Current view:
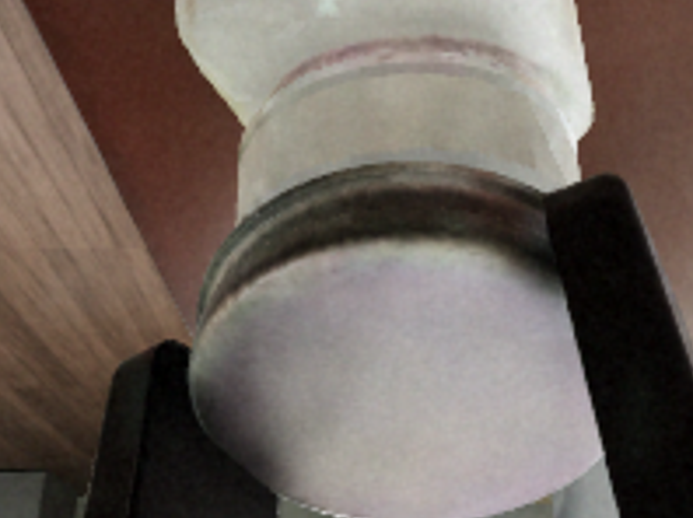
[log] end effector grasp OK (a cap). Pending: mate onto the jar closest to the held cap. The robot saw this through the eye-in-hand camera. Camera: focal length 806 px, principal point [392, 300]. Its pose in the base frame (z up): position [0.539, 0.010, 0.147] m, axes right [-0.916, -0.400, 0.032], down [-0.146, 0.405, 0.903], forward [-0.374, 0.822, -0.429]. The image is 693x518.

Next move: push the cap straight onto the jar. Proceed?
Not yet. Tilt the cap's rear end 2 deg to the right and 20 deg further from the camera, pivoting on its leading end. Then slide it straight on.
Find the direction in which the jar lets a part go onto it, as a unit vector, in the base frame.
[0.00, 0.00, -1.00]
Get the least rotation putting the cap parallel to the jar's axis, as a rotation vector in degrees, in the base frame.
[-17, -11, 0]
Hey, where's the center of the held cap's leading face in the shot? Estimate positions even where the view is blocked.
[410, 333]
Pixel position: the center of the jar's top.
[410, 252]
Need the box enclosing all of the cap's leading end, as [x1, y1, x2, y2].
[199, 160, 626, 453]
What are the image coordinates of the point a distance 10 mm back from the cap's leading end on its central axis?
[409, 408]
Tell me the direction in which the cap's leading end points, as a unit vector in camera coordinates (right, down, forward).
[0.03, -0.70, 0.71]
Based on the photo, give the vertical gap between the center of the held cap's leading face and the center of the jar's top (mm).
9.9
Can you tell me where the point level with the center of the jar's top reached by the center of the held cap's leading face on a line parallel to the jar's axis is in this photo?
[407, 251]
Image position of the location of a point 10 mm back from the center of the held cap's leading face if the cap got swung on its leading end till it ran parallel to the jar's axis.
[415, 424]
